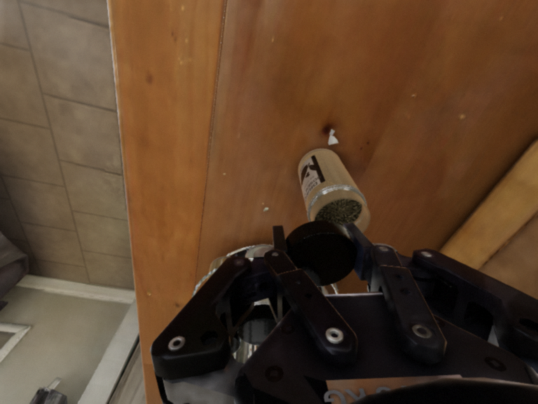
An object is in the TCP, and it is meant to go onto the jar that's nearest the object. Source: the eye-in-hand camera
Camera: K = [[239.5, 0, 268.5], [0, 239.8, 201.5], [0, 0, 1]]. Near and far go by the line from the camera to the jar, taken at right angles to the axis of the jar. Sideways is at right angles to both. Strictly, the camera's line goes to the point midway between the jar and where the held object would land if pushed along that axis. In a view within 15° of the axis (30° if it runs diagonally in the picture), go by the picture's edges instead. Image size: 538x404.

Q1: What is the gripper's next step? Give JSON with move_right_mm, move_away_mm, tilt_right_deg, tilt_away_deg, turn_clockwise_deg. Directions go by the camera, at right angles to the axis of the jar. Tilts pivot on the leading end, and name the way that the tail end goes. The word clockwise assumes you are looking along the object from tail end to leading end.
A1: {"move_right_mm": 20.3, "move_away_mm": -1.1, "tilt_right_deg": -3, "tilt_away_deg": 0, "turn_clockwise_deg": 0}
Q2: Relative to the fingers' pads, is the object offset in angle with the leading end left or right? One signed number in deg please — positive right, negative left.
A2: -1.6
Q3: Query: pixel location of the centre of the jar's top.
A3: (341, 222)
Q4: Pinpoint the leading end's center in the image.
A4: (316, 248)
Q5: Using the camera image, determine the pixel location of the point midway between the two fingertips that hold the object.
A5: (312, 236)
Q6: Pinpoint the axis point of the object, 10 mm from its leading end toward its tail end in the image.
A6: (320, 259)
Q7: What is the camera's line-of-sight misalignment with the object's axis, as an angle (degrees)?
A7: 44.0 deg
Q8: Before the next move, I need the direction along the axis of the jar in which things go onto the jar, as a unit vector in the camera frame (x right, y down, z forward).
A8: [0.01, -0.54, 0.84]
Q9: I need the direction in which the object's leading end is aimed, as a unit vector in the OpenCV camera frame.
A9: [-0.05, -0.51, 0.86]
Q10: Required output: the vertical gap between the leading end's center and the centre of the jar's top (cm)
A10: 1.73 cm
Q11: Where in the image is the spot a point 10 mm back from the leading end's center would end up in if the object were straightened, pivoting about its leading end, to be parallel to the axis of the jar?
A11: (319, 259)
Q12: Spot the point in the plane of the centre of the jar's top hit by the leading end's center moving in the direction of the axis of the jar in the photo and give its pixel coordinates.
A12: (312, 231)
